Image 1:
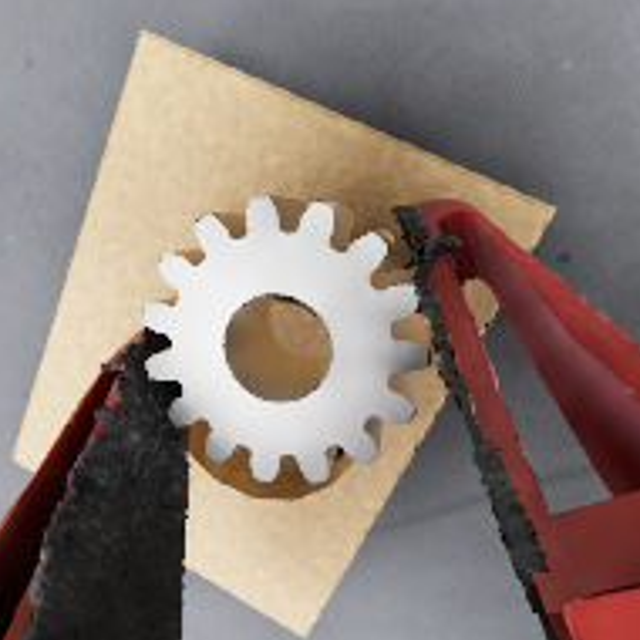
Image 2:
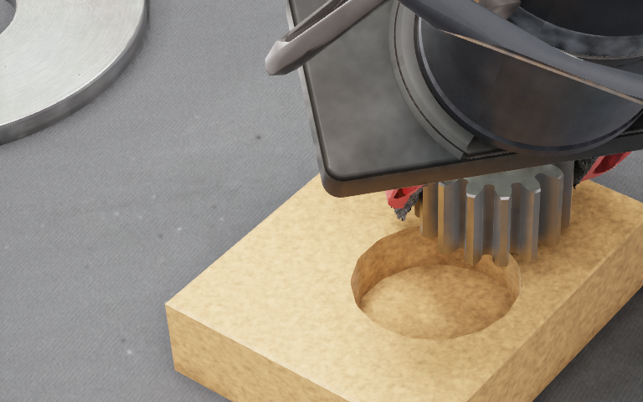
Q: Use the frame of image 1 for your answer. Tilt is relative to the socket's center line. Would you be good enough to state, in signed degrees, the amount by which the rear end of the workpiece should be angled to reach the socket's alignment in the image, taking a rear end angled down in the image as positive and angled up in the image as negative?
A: -1.9°

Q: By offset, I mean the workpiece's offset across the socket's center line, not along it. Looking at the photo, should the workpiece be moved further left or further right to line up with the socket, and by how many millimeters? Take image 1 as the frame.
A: Further left, 12 mm

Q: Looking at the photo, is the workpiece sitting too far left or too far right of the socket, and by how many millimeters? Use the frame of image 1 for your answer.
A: Too far right, 12 mm

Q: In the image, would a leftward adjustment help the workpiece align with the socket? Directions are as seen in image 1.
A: Yes

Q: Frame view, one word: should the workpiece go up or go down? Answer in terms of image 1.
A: down

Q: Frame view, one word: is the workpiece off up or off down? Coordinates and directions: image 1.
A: up

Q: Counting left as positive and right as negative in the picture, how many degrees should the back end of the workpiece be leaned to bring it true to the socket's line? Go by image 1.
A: 2.0°

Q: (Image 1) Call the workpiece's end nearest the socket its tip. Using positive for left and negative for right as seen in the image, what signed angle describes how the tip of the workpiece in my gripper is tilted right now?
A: 2.0°
